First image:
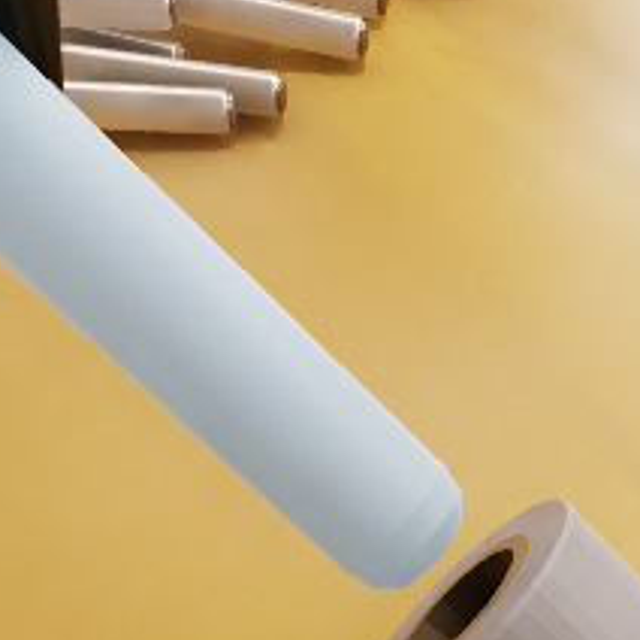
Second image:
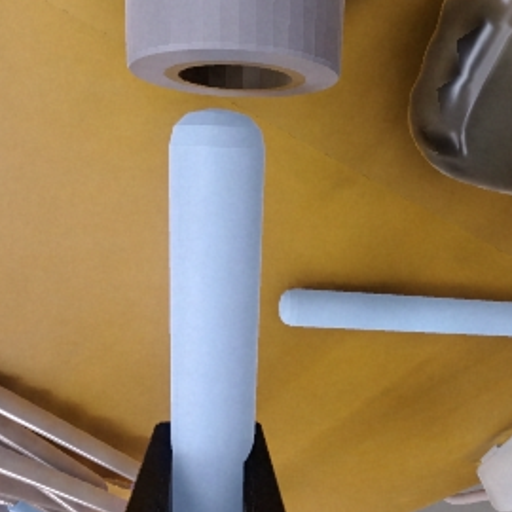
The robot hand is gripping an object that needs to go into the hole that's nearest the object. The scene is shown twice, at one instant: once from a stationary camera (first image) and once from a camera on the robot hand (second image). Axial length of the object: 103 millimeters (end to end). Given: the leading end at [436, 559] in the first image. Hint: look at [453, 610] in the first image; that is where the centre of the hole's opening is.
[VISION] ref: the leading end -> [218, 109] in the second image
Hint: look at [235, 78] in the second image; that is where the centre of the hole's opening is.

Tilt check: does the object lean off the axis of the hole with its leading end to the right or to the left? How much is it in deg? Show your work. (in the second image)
Leading end at [218, 109]
50 mm back along its center line: [213, 427]
If it were straight, that would be at [216, 436]
The difference has a component of 2.8 px to the left
At about 6.25 px/mm, that's 2.8 / 6.25 = 0.4 mm
Its tail end leans asin(0.4 / 50) = 0° that way
=> 0 degrees
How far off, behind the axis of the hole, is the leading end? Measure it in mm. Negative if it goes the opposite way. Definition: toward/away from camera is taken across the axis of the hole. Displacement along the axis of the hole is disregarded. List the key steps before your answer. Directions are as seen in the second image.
The second image: leading end at [218, 109], hole at [235, 78]
The first image: leading end at [436, 559], hole at [453, 610]
Let g be the gap along the axis, d the offset away from the second image's camera, and s the offset to the right in the second image
s ≈ -2.4 mm
In the second image it looks 4.2 mm out along the axis: 0.98 g + 0.21 d = 4.2
In the first image it looks -2.4 mm across the axis (down is positive): 0.51 d + 0.86 s = -2.4
Solving: g = 4.4 mm, d = -0.7 mm
=> -0.7
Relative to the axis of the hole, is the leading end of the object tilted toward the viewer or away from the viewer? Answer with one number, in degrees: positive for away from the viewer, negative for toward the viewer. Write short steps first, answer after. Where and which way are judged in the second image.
If it were straight, the object would be seen about 82° from end-on
It's seen about 84° from end-on
Its tail end leans 84 - 82 = 2° away from the viewer, so its leading end points toward the viewer
=> -2
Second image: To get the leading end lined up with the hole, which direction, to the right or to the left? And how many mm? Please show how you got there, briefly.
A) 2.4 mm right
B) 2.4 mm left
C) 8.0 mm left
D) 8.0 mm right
Leading end at [218, 109], hole at [235, 78]
Gap along the axis ≈ 4.4 mm
Pushed straight in, it lands at [218, 76]
Its miss has a component of 17.1 px to the left
Scale that way ≈ 7.21 px/mm
Offset = 17.1 / 7.21 = 2.4 mm
=> A
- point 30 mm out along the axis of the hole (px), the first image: [206, 375]
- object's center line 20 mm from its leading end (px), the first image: [273, 406]
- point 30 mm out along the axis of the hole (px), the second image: [233, 286]
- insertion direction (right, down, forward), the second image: [0.03, -0.99, -0.16]
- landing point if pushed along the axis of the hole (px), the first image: [469, 591]
